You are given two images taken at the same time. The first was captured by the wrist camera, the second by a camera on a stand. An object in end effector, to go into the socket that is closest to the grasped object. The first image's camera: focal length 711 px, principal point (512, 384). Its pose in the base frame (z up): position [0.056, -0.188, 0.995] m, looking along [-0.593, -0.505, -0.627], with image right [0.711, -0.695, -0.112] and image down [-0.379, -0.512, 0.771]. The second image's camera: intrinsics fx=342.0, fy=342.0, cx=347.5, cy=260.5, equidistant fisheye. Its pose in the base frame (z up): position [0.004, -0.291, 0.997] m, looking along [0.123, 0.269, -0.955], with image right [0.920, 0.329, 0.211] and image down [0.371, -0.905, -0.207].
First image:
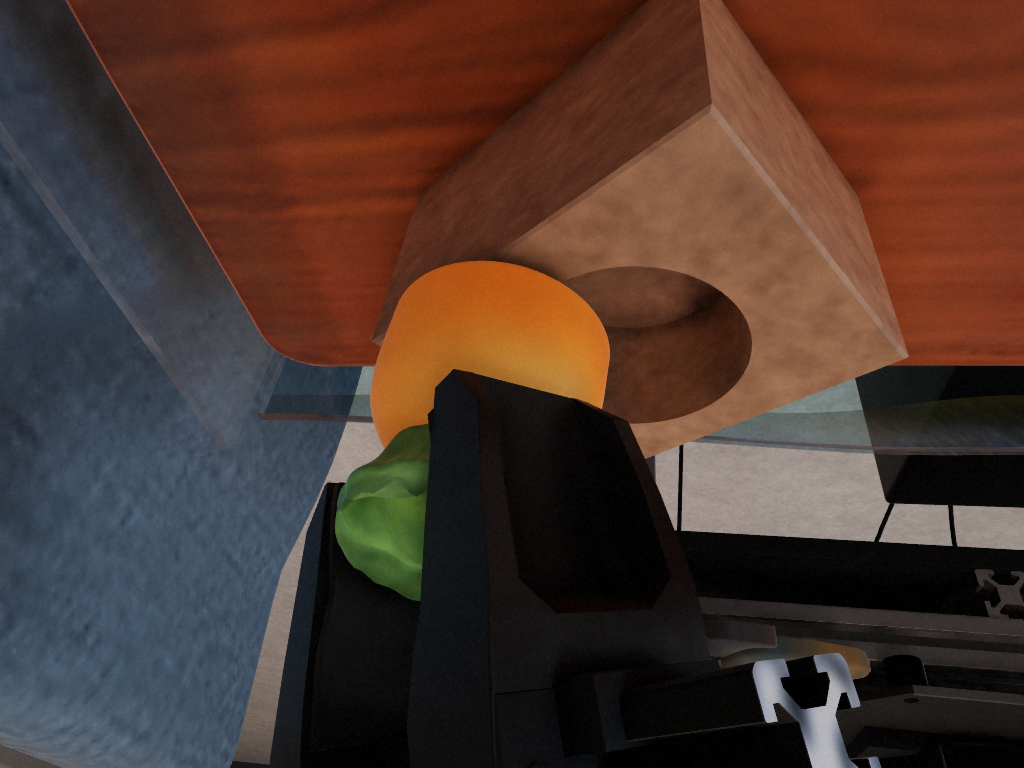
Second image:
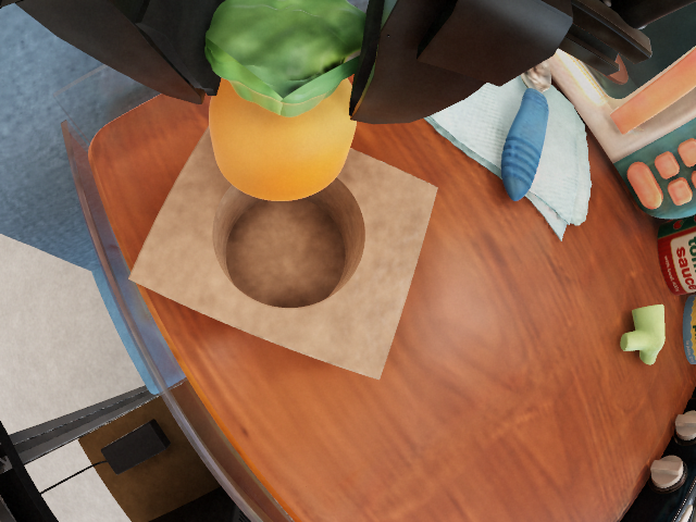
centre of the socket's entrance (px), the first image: (630, 354)
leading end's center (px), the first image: (502, 339)
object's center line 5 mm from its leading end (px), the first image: (496, 361)
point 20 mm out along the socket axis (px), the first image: (629, 446)
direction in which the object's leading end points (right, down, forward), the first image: [0.18, -0.75, 0.64]
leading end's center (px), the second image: (280, 144)
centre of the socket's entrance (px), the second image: (289, 229)
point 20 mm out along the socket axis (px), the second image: (294, 201)
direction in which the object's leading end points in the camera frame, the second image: [-0.20, 0.27, 0.94]
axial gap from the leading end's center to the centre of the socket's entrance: 4.9 mm
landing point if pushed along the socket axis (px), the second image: (280, 153)
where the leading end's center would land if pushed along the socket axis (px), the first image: (505, 319)
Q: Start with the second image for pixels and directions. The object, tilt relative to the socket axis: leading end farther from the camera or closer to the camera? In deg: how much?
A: closer, 4 degrees
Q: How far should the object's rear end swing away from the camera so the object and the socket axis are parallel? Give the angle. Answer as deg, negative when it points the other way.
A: -4
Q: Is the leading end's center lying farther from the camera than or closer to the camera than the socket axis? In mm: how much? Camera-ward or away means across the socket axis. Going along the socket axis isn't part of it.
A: farther, 23.0 mm
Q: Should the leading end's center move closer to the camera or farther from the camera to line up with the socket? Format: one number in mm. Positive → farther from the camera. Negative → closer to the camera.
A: -23.0
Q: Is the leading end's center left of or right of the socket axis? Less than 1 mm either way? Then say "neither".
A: left
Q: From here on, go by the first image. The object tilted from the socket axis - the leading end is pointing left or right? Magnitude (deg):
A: right, 4 degrees
